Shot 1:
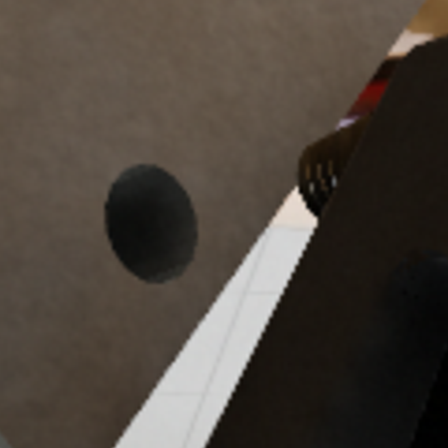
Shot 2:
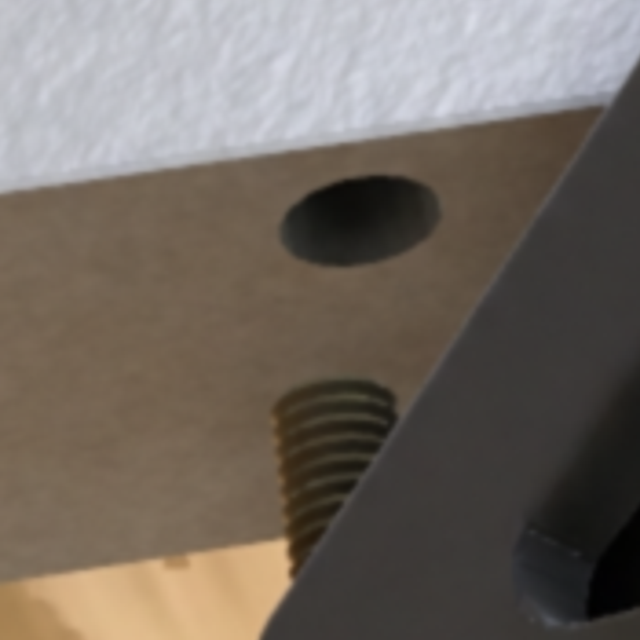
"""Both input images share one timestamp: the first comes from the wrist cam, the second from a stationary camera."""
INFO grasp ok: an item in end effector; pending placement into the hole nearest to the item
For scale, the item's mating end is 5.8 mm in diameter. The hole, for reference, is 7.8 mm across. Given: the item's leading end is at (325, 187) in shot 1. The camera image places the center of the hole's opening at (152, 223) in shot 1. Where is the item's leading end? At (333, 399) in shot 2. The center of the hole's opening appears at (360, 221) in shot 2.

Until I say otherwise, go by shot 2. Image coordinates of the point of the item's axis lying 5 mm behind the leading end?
(345, 497)
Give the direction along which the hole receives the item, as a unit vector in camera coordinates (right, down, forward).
[-0.18, -0.86, 0.48]
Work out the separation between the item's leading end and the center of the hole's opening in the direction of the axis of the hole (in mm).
11.6
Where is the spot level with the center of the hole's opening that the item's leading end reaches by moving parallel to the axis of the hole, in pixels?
(292, 188)
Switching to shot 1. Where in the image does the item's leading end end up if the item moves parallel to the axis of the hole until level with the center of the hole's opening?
(208, 235)
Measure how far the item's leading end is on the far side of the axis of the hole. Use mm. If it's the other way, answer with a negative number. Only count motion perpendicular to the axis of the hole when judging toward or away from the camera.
4.5
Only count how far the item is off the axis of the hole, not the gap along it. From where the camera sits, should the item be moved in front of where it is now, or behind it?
in front
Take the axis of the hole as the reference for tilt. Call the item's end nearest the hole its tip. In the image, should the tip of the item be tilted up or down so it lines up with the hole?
up
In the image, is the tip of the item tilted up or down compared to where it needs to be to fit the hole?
down
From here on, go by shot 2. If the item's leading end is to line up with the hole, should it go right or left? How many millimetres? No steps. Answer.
2.9 mm right
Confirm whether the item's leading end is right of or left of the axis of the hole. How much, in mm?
2.9 mm left
